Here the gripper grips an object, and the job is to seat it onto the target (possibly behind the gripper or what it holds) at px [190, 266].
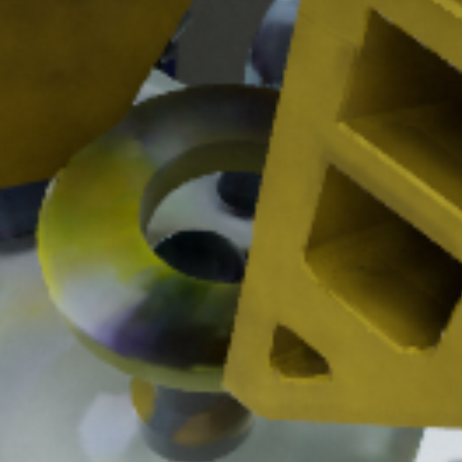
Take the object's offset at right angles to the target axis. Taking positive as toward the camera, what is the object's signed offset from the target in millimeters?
-0.9 mm
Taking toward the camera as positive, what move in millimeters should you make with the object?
0.9 mm
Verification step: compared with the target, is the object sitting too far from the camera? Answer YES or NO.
YES
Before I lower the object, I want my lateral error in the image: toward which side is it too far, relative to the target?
The right.
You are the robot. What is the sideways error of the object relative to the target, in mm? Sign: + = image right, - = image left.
+4.8 mm
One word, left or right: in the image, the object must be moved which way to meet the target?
left
